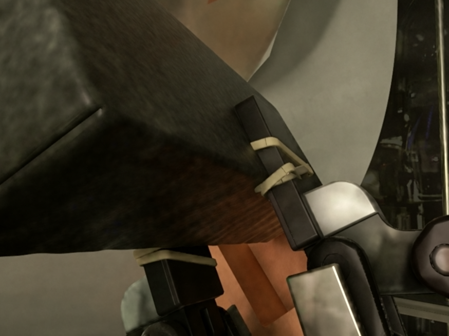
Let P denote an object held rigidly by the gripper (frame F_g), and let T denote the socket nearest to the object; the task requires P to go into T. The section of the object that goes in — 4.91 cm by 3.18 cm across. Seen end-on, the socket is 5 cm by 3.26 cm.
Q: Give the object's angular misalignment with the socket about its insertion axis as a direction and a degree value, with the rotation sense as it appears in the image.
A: clockwise 6 deg
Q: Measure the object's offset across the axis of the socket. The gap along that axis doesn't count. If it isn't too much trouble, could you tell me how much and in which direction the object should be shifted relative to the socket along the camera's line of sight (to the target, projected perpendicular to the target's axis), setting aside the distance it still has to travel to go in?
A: 1.2 mm away from the camera
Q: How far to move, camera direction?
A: 1.2 mm away from the camera.
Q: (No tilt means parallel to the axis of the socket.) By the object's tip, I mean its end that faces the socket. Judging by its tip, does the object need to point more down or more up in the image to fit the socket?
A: down
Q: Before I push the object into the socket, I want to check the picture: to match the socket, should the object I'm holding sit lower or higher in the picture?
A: lower
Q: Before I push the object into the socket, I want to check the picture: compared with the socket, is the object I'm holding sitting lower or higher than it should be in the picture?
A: higher
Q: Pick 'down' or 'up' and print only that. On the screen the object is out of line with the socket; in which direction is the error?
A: up
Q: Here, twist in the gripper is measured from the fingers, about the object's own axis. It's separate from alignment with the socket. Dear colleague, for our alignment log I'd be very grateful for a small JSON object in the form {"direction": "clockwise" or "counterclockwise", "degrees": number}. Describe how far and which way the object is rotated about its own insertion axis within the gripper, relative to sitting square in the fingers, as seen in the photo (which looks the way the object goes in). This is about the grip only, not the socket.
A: {"direction": "counterclockwise", "degrees": 4}
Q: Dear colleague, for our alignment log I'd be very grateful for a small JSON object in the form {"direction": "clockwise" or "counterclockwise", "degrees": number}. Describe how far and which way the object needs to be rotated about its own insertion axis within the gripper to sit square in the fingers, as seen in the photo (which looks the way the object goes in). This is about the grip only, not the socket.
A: {"direction": "clockwise", "degrees": 4}
